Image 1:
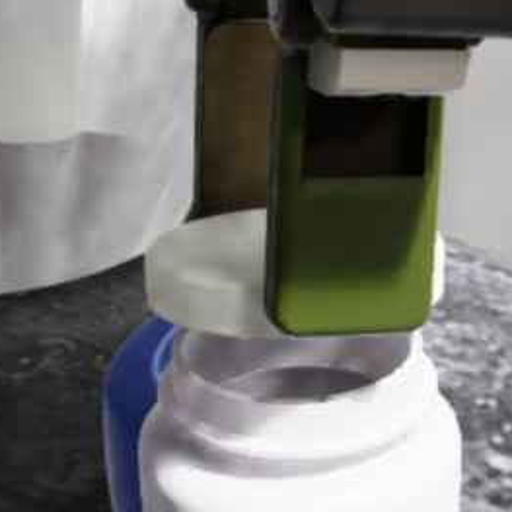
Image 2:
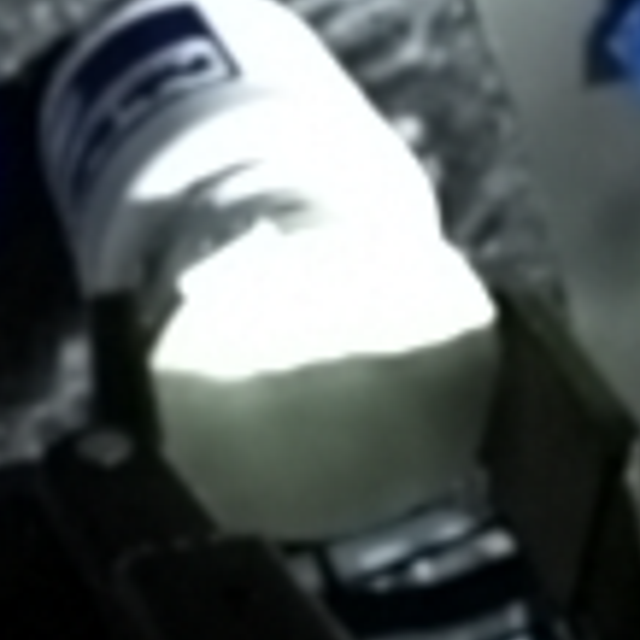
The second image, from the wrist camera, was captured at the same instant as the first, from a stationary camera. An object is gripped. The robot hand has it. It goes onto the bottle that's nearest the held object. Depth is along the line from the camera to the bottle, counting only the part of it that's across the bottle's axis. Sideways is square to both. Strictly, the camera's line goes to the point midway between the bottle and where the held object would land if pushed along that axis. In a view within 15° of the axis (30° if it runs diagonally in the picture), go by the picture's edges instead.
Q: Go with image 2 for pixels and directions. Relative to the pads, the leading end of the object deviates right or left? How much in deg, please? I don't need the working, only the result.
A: 0 degrees

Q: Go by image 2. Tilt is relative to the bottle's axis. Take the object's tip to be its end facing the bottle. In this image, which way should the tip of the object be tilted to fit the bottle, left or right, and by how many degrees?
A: Left, 6 degrees

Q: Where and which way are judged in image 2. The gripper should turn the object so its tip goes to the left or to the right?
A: So the tip goes to the left.

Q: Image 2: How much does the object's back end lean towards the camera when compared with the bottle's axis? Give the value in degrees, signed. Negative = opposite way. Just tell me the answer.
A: +5

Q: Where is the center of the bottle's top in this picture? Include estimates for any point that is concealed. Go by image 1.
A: (296, 342)

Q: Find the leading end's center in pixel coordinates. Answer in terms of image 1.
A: (296, 291)

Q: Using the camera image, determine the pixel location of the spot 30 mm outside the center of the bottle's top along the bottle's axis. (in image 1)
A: (292, 150)

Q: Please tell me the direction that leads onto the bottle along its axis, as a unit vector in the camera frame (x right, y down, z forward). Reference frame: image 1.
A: [0.02, 0.95, 0.30]

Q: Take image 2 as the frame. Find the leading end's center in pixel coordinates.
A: (315, 365)

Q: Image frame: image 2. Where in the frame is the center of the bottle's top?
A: (300, 331)

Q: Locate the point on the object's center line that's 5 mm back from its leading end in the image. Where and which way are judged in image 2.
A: (322, 388)

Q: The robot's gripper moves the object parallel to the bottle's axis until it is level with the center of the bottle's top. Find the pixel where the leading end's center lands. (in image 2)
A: (296, 330)

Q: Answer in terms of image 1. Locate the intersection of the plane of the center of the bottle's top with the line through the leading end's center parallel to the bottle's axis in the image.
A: (297, 340)

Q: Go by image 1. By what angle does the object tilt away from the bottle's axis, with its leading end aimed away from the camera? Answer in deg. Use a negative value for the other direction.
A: -8
